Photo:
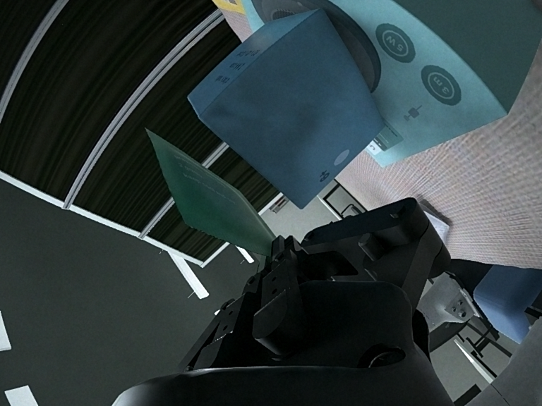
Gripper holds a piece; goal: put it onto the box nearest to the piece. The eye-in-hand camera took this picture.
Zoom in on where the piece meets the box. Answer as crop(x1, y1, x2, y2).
crop(110, 60, 410, 360)
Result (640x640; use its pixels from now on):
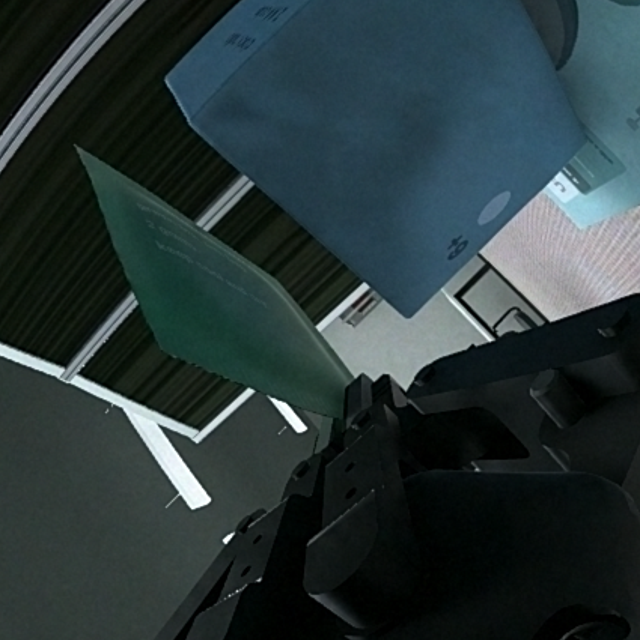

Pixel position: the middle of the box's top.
[277, 192]

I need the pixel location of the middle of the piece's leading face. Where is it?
[248, 292]

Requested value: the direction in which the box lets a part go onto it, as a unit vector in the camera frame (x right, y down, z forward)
[0.71, -0.70, -0.12]

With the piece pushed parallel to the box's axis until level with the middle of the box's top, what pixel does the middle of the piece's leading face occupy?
[311, 228]

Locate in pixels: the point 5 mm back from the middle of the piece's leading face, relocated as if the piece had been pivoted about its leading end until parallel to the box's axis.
[237, 304]

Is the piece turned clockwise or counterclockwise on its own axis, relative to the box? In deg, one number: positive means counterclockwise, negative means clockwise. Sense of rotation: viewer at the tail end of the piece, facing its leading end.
-12

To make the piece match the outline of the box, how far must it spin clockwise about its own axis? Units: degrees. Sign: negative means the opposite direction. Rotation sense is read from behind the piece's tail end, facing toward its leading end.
-12

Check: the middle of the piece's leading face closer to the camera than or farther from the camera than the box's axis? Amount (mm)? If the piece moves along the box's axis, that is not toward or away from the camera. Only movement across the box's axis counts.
Hard to tell from this view: somewhere between 17.0 mm closer and 8.0 mm farther. A closer look or another angle would help.

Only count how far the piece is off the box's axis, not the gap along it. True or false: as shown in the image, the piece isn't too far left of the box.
True

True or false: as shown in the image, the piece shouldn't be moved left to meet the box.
False

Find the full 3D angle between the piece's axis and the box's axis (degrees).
0°
